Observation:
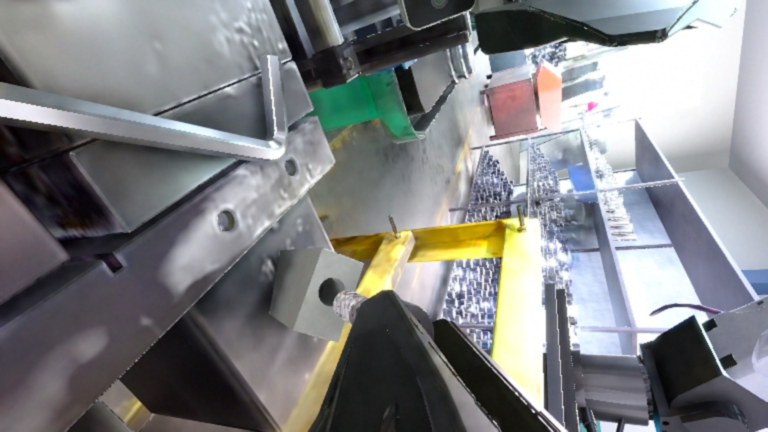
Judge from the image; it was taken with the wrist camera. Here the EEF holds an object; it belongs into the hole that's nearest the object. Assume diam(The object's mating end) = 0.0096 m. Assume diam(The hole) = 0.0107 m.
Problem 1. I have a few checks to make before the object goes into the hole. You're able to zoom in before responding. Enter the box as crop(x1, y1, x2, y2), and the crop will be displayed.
crop(280, 250, 380, 350)
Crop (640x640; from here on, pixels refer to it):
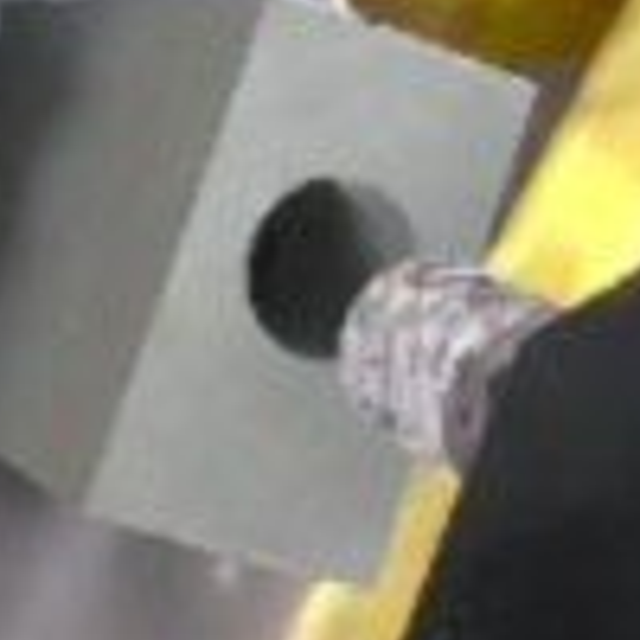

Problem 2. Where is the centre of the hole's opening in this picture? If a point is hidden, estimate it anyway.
(333, 268)

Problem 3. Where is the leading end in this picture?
(420, 344)

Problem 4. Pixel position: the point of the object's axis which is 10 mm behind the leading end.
(483, 378)

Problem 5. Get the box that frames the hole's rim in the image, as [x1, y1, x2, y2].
[245, 175, 419, 362]

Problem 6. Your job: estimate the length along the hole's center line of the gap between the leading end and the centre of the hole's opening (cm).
1.20 cm

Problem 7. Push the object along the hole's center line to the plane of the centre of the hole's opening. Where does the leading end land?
(344, 321)

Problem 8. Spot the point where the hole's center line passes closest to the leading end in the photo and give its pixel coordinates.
(409, 286)

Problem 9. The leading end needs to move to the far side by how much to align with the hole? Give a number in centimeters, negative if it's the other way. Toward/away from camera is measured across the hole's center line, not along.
-0.16

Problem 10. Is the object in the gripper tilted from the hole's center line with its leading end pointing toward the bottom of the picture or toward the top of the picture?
Up

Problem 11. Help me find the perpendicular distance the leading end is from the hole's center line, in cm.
0.32 cm
